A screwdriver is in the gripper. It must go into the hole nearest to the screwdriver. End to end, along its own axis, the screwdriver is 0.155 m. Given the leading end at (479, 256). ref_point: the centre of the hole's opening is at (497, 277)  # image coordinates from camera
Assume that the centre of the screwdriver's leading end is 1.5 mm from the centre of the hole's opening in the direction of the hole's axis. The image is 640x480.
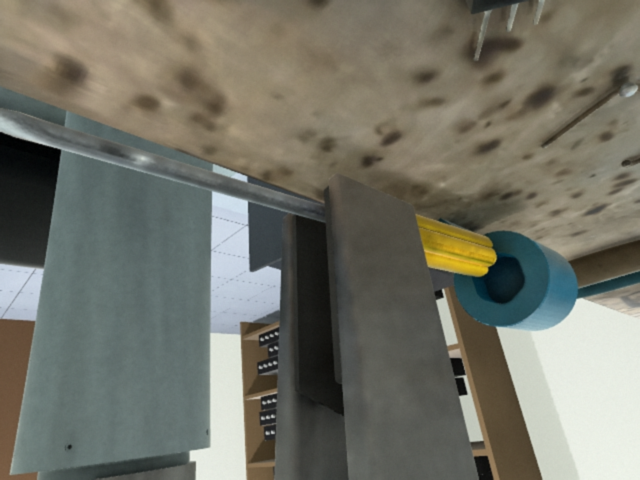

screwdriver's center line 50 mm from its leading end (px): (389, 232)
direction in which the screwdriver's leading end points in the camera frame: [0.81, 0.18, 0.56]
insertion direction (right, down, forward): [0.74, 0.20, 0.65]
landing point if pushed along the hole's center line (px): (481, 257)
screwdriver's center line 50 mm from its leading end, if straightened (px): (403, 229)

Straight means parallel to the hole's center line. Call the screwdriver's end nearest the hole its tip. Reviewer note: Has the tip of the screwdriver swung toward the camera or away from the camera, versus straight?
The tip has swung 6° toward the camera.

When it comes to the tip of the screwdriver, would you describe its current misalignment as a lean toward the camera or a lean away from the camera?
Toward

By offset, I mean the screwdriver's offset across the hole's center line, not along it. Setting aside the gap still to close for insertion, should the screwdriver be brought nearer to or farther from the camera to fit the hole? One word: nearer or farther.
nearer

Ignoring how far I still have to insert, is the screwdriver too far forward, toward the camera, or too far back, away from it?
It's too far back.

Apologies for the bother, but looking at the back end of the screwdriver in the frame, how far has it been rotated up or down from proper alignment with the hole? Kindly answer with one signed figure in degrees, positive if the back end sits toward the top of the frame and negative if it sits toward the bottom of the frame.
-3°
